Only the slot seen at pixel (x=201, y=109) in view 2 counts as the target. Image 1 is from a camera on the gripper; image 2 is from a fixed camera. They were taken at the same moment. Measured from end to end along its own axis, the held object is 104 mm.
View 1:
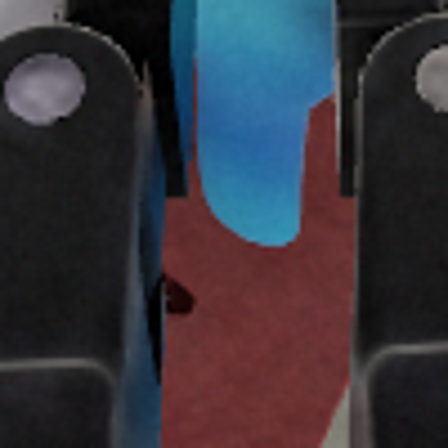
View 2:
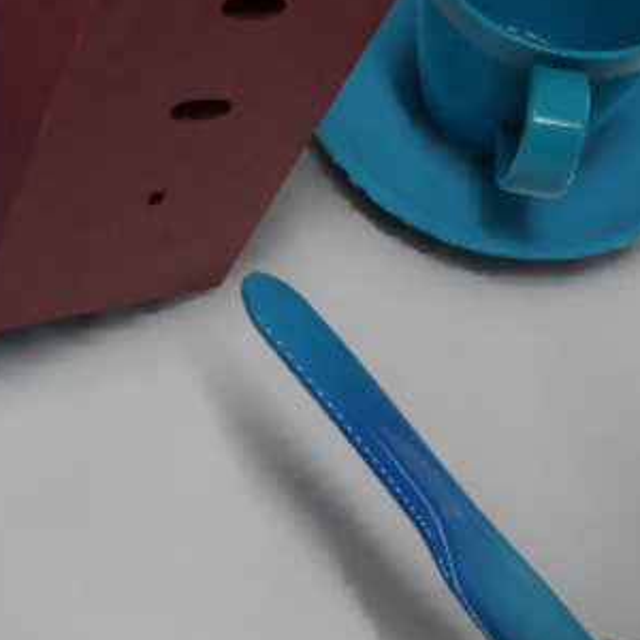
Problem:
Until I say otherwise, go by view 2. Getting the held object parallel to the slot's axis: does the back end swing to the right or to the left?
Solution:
Left
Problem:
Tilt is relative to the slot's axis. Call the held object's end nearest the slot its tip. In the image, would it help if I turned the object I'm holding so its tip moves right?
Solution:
Yes
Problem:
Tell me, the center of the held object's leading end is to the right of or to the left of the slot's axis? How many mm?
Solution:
Left, 9.4 mm
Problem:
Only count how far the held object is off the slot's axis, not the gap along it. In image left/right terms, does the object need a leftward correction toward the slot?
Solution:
No
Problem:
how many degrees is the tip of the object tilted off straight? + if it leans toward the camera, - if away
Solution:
+13°
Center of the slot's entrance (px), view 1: [148, 285]
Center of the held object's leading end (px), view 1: [251, 232]
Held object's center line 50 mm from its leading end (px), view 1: [252, 59]
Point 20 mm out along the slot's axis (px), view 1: [165, 266]
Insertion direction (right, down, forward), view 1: [-0.16, 0.37, 0.92]
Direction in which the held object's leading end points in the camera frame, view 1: [-0.01, 0.54, 0.84]
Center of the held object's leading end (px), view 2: [249, 276]
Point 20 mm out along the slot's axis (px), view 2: [267, 196]
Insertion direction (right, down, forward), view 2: [-0.55, -0.75, 0.37]
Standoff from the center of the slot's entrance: 29.7 mm
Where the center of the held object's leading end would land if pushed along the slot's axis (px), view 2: [153, 142]
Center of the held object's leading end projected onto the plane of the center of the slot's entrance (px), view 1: [218, 263]
